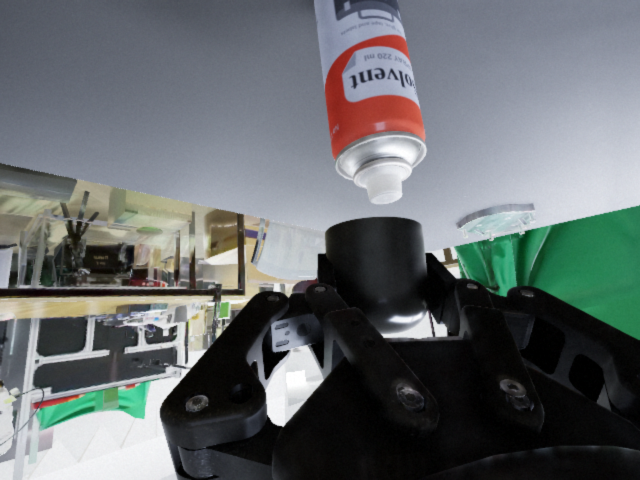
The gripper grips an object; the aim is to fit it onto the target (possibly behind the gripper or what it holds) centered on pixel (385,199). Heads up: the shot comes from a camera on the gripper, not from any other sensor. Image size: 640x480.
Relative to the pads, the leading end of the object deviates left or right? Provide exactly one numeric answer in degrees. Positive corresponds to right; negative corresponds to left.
0
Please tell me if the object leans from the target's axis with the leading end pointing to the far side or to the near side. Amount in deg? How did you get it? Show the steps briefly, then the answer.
If it were straight, the object would be seen about 75° from end-on
It's seen about 74° from end-on
Its tail end leans 75 - 74 = 1° to the near side, so its leading end points to the far side
Answer: 1° to the far side
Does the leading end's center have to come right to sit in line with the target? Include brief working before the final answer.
Leading end at (372, 232), target at (385, 199)
Gap along the axis ≈ 16.6 mm
Pushed straight on, it lands at (368, 203)
Its miss has a component of 18.0 px left
Scale that way ≈ 1.85 px/mm
Offset = 18.0 / 1.85 = 9.7 mm
Answer: Yes
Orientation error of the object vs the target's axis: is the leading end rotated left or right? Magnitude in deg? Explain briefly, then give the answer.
Leading end at (372, 232)
50 mm back along its center line: (378, 327)
If it were straight, that would be at (386, 327)
The difference has a component of 7.3 px left
At about 2.01 px/mm, that's 7.3 / 2.01 = 3.6 mm
Its tail end leans asin(3.6 / 50) = 4° that way, so its leading end points right
Answer: 4° right
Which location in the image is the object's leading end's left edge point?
(325, 236)
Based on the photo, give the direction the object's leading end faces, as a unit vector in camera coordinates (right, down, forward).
[-0.02, -0.97, 0.26]
